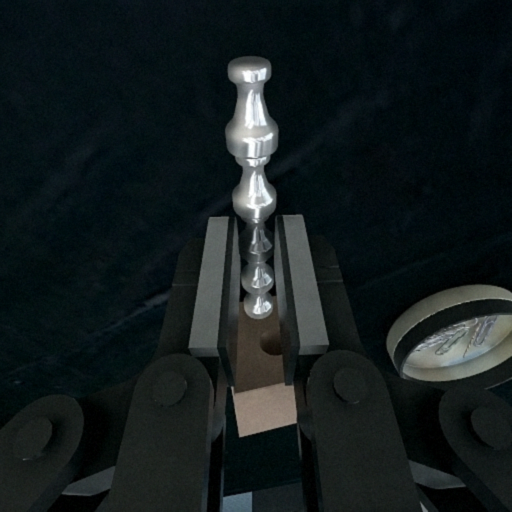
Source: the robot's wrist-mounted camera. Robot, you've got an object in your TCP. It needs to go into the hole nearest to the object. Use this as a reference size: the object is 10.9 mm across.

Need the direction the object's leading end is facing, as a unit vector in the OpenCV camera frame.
[0.03, 0.67, 0.75]

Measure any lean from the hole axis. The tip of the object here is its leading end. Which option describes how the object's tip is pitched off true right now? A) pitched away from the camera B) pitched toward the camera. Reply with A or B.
A

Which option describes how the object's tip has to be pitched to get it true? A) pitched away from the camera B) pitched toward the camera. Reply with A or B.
B

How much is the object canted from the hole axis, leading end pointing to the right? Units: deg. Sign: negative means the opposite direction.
0

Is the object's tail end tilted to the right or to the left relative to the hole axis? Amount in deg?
0°

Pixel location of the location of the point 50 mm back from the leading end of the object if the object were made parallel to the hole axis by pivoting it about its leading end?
(255,181)

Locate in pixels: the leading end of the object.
(258,306)

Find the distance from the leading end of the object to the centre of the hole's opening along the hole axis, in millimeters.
21.4 mm

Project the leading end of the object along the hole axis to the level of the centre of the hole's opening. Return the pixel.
(259,342)

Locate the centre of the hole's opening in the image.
(275,341)

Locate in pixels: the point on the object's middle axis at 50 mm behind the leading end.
(254,201)

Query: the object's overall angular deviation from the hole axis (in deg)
12°
